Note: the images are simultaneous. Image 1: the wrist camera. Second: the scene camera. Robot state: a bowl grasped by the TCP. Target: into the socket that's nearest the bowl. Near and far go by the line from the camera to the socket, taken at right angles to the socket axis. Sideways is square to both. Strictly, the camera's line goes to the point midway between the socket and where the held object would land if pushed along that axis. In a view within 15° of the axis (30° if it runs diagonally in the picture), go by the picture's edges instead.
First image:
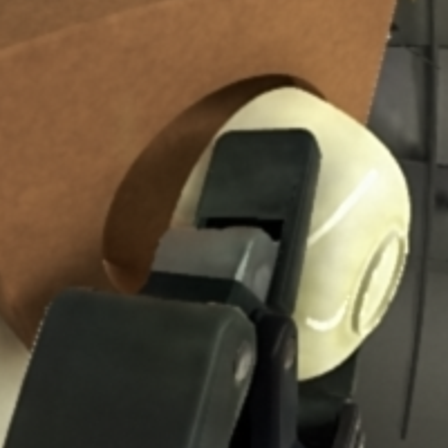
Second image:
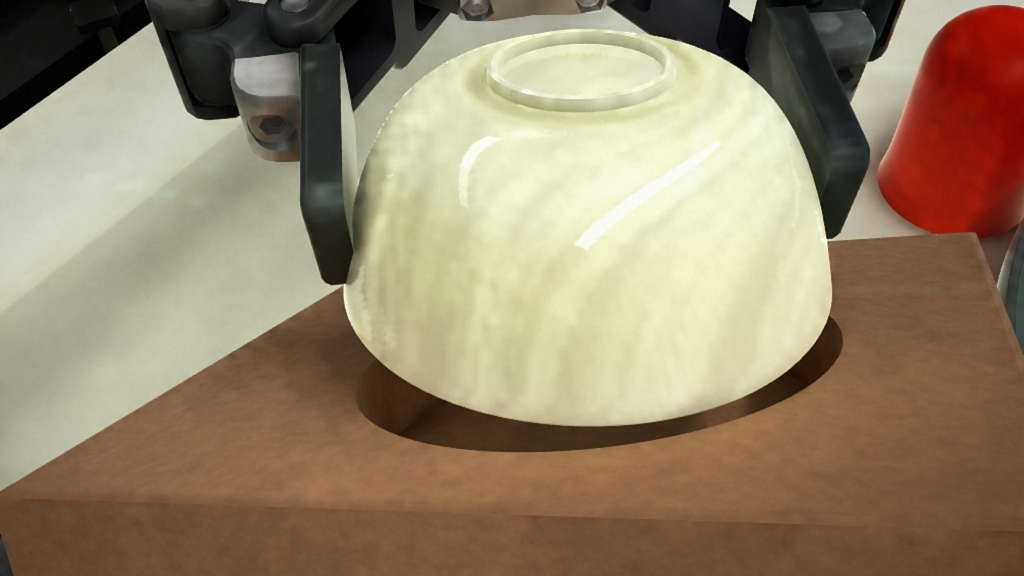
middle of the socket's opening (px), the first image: (230, 202)
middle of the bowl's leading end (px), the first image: (261, 233)
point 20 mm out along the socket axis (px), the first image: (272, 246)
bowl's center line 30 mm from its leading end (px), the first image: (357, 273)
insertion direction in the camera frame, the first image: [-0.59, -0.60, 0.53]
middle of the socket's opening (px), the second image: (591, 350)
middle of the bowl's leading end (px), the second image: (582, 270)
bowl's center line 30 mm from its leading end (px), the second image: (580, 109)
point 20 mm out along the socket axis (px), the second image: (576, 240)
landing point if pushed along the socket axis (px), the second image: (593, 350)
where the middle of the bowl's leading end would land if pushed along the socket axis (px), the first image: (231, 201)
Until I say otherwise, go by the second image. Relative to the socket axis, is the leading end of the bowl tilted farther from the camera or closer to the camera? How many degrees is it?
farther, 19°
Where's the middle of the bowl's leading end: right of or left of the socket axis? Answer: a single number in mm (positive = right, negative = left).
0
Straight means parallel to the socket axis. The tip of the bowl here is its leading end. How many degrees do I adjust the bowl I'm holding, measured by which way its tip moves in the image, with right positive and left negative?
6°
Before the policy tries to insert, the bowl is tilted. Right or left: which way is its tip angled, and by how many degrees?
Left, 6 degrees
